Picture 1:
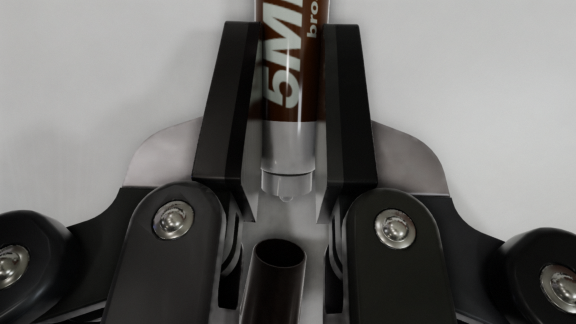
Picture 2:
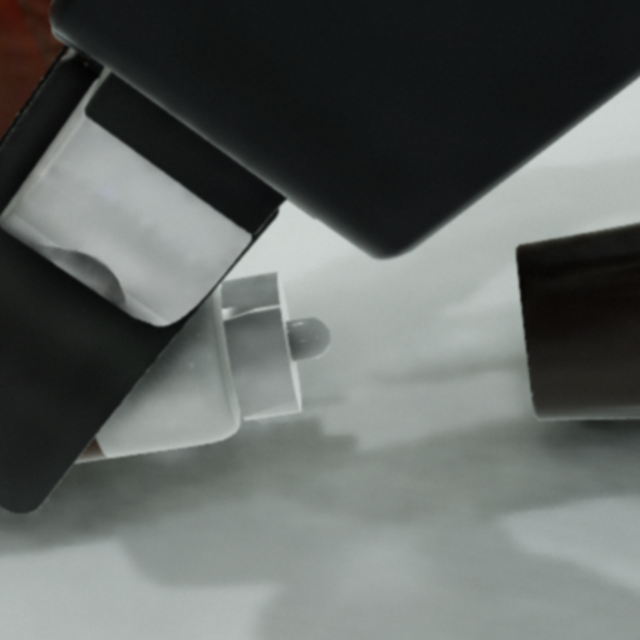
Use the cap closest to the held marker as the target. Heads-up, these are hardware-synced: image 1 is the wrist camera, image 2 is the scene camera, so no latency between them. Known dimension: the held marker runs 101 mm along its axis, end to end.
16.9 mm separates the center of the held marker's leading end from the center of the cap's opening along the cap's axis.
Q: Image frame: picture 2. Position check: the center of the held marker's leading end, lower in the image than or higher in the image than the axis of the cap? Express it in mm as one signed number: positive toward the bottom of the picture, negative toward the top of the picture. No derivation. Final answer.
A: -2
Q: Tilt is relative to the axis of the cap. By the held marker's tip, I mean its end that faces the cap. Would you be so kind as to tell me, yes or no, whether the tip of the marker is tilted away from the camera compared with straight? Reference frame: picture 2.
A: Yes
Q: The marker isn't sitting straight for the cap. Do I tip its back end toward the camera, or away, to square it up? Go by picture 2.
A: Away
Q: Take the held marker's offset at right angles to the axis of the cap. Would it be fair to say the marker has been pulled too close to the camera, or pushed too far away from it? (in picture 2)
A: pulled
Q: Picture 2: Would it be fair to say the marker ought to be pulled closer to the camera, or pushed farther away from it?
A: pushed
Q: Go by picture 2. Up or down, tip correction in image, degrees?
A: Down 3°
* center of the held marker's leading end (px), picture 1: x=286, y=201
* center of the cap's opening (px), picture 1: x=279, y=251
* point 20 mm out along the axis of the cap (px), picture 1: x=289, y=188
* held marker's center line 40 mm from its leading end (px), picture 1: x=290, y=44
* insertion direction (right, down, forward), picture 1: [-0.14, 0.96, 0.25]
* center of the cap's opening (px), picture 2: x=525, y=332
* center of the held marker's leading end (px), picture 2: x=331, y=334
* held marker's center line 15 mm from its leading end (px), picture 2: x=173, y=359
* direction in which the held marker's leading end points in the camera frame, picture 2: [0.96, -0.16, -0.23]
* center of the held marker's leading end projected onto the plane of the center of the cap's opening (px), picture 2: x=522, y=313
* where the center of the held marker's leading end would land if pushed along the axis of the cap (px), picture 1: x=277, y=255
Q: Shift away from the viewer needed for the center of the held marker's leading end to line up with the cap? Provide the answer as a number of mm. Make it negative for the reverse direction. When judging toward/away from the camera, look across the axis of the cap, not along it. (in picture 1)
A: 2
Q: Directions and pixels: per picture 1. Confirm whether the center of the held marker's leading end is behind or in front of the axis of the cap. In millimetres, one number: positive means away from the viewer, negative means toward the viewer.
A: -2
